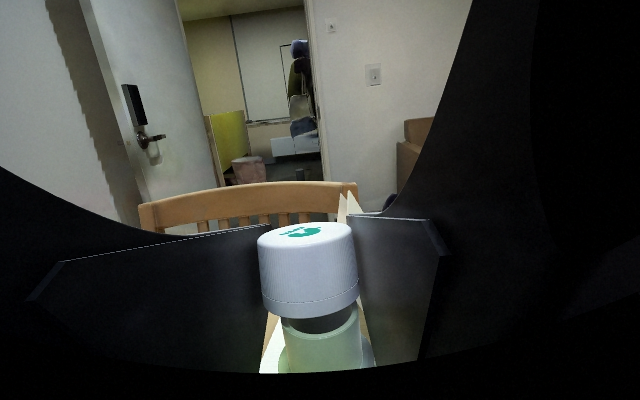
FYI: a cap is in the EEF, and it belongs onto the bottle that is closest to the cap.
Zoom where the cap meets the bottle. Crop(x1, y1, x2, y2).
crop(250, 190, 440, 380)
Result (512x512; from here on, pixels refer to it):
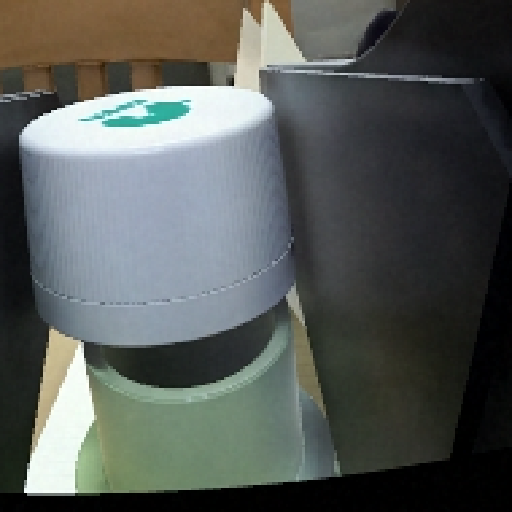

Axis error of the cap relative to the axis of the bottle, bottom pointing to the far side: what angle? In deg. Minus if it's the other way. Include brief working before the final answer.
If it were straight, the cap would be seen about 55° from end-on
It's seen about 66° from end-on
Its top leans 66 - 55 = 11° to the far side, so its bottom points to the near side
So: -11

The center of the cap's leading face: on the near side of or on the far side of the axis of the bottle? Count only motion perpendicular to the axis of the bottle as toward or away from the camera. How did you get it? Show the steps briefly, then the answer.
Bottom at (167, 280), bottle at (186, 321)
Gap along the axis ≈ 5.1 mm
Pushed straight on, it lands at (172, 315)
Its miss has a component of 8.2 px to the far side
Scale that way ≈ 5.39 px/mm
Offset = 8.2 / 5.39 = 1.5 mm
So: far side
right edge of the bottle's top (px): (290, 304)
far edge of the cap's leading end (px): (160, 232)
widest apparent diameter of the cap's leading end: 263 px
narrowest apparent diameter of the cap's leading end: 113 px
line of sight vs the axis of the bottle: 52 degrees
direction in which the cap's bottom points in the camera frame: [0.12, 0.99, 0.12]
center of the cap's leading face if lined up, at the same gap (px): (181, 285)
